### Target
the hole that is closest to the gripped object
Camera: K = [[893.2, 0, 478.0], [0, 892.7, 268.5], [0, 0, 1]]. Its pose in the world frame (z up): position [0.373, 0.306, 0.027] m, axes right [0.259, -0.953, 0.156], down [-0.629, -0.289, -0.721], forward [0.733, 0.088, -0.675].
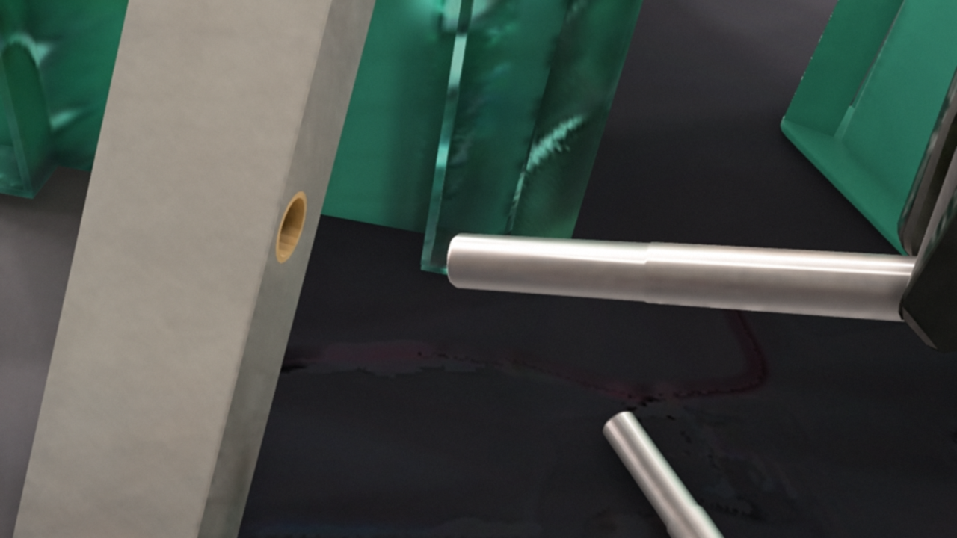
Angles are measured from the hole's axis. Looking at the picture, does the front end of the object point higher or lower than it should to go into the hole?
lower
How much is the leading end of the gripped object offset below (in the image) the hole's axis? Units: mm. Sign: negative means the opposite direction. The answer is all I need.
-2.9
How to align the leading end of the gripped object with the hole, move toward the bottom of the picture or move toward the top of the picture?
Down
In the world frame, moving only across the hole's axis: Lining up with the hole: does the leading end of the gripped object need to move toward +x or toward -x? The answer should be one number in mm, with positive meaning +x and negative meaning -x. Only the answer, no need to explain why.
-1.6
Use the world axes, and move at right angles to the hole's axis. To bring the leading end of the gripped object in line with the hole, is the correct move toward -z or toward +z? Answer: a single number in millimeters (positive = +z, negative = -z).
-2.5
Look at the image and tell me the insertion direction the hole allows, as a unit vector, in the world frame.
[0.00, 1.00, 0.00]
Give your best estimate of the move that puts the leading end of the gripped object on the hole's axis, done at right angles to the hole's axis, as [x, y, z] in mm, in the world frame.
[-1.6, 0.0, -2.5]
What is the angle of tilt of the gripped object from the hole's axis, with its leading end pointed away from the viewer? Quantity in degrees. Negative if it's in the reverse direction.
12.6
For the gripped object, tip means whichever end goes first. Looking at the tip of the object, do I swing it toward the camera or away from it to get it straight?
Toward
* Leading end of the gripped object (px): [454, 260]
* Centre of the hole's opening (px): [291, 227]
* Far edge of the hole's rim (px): [300, 229]
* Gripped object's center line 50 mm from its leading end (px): [740, 278]
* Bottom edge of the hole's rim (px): [282, 256]
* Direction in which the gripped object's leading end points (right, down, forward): [-0.95, -0.06, 0.29]
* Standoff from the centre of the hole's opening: 30.9 mm
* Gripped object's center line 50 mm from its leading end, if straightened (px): [723, 341]
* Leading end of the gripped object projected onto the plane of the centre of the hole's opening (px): [295, 212]
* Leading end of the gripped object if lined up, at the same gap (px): [450, 275]
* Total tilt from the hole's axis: 17.6 degrees
